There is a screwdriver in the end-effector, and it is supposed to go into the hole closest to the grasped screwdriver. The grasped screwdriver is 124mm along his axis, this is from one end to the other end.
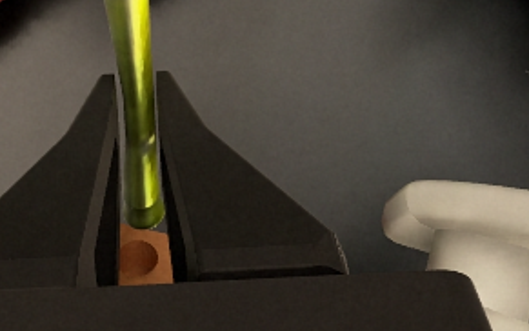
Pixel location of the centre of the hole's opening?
(136, 258)
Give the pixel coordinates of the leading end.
(143, 216)
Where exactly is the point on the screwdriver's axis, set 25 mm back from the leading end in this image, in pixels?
(137, 146)
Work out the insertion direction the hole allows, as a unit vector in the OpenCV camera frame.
[0.05, 0.68, 0.73]
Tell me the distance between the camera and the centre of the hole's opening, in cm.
21.1 cm
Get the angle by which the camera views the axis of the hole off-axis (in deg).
33
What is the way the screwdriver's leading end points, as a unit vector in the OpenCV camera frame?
[0.06, 0.73, 0.68]
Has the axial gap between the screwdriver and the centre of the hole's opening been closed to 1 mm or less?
No
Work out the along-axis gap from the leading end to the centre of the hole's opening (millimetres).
21.7
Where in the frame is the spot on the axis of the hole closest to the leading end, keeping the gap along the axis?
(132, 211)
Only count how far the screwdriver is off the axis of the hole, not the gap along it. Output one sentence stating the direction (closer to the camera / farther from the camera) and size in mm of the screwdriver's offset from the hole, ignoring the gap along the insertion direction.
The screwdriver is 1.7 mm closer to the camera.
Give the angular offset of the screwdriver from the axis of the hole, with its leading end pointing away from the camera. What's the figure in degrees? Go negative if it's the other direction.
-4
